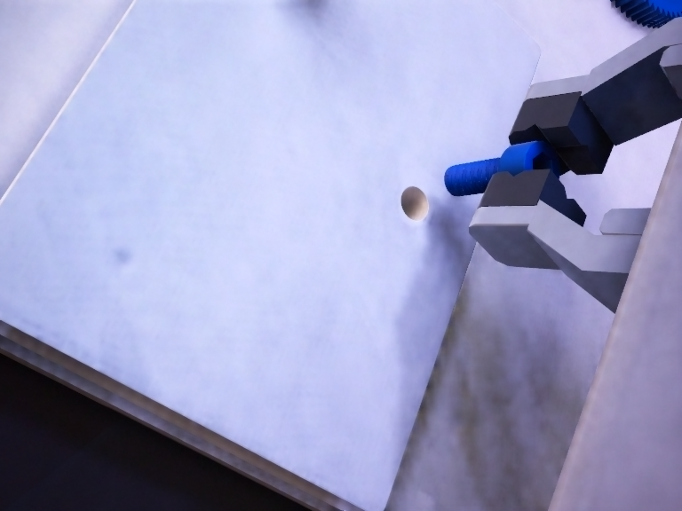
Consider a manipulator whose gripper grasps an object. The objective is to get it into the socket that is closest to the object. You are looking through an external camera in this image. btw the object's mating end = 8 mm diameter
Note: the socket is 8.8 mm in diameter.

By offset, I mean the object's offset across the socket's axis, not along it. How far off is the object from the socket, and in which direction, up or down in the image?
1.8 mm up
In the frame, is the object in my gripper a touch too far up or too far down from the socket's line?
up
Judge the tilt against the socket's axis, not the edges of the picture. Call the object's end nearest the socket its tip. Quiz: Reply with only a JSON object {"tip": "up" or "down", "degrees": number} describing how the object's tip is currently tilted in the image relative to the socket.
{"tip": "up", "degrees": 8.9}
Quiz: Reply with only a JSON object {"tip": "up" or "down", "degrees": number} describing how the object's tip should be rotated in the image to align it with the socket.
{"tip": "down", "degrees": 8.9}
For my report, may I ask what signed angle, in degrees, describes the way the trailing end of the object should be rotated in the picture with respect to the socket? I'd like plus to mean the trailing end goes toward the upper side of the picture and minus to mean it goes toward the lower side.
+8.9°
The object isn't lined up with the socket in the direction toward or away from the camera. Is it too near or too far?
Too far
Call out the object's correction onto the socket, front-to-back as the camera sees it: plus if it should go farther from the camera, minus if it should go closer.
-7.2 mm
